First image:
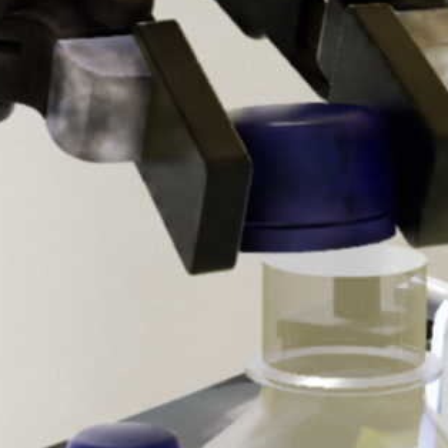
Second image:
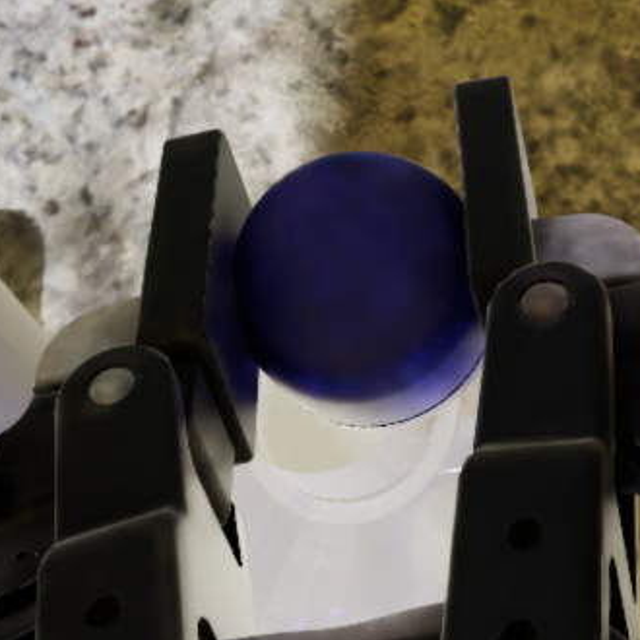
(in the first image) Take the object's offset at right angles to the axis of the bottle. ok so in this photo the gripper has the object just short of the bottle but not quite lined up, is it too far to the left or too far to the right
too far to the left
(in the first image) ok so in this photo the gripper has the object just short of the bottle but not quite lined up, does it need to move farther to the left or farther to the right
farther to the right
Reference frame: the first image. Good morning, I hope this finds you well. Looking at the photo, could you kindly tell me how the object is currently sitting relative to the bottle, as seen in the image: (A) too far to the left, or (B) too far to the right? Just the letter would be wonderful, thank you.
A
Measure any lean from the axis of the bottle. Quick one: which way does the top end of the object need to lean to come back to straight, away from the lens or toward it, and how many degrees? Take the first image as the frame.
Toward the lens, 2.8°
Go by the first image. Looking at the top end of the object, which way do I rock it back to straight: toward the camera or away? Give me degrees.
Toward the camera, 2.8°
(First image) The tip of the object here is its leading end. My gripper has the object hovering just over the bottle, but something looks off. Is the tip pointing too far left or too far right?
Too far right.
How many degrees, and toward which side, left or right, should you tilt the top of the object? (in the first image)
2.6 degrees, right
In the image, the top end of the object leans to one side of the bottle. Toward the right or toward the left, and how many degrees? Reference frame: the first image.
Toward the left, 2.6°
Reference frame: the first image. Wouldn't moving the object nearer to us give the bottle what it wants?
No
